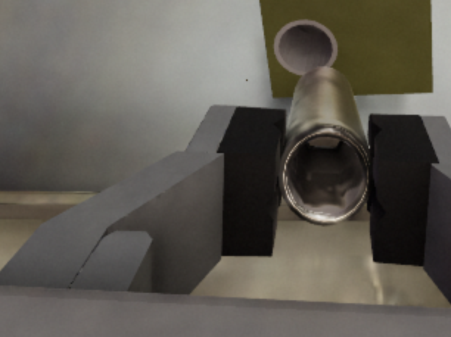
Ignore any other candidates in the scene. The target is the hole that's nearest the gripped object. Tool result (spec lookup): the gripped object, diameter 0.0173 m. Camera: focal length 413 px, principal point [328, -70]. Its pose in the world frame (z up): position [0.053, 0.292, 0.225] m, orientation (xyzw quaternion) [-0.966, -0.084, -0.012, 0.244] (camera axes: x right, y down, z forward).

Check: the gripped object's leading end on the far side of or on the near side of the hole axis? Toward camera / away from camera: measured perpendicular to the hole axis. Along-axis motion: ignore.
near side
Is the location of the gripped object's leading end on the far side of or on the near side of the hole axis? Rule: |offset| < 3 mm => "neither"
neither
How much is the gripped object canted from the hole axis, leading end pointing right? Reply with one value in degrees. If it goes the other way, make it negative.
-1
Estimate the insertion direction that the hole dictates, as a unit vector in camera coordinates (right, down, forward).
[0.06, -0.26, 0.96]
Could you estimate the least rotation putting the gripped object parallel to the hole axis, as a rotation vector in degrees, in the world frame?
[22, -1, -1]
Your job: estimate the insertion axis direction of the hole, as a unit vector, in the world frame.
[0.00, 0.69, -0.72]
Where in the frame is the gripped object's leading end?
[323, 95]
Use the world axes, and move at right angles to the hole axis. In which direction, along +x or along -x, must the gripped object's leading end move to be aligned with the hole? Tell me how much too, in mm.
8 mm -x
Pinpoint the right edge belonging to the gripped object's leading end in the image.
[352, 100]
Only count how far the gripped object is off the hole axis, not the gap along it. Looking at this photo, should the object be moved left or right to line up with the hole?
It should be moved left.
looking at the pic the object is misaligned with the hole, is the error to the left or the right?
to the right
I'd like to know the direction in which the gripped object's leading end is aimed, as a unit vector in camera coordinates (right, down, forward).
[-0.02, 0.11, 0.99]
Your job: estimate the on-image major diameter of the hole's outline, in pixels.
54
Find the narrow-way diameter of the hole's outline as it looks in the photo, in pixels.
47
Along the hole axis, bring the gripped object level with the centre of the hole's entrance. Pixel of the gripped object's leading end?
[328, 48]
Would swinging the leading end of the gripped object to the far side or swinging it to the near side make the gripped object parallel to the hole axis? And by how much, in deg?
22° to the near side
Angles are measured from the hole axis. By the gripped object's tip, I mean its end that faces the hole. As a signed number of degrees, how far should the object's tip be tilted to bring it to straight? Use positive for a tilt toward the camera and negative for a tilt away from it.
+22°
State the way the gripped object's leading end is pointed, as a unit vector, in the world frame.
[-0.02, 0.37, -0.93]
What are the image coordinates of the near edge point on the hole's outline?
[309, 24]
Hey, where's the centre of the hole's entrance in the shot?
[305, 48]
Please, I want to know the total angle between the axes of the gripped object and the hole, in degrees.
22
